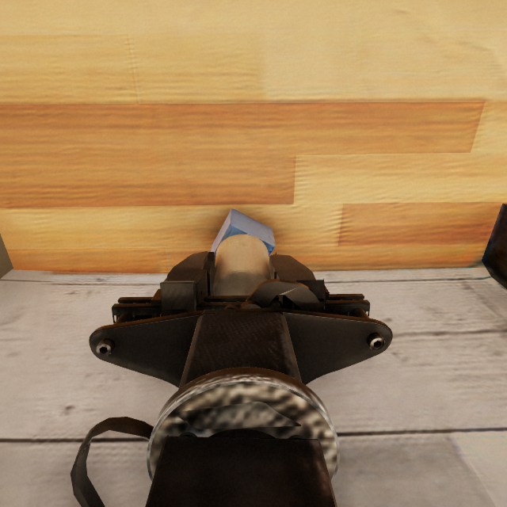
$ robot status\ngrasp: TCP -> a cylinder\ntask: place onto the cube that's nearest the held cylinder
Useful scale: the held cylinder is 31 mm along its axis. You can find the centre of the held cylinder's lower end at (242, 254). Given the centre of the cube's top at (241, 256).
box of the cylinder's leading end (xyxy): [216, 233, 267, 273]
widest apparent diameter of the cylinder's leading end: 52 px
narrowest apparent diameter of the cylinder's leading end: 40 px
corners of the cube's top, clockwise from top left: (230, 224), (276, 246), (252, 284), (208, 265)
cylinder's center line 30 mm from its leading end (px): (242, 292)
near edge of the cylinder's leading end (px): (242, 233)
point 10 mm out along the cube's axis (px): (241, 264)
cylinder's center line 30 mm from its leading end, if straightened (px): (242, 283)
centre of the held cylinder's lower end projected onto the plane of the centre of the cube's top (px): (242, 248)
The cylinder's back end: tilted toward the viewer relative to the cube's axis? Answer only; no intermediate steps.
no
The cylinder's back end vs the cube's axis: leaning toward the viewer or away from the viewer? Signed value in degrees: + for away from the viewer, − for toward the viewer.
11
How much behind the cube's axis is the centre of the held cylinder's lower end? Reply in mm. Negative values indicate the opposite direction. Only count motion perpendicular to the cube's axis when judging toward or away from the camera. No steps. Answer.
-4.8
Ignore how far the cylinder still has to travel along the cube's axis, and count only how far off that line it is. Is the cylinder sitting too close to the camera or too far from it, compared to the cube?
Too close
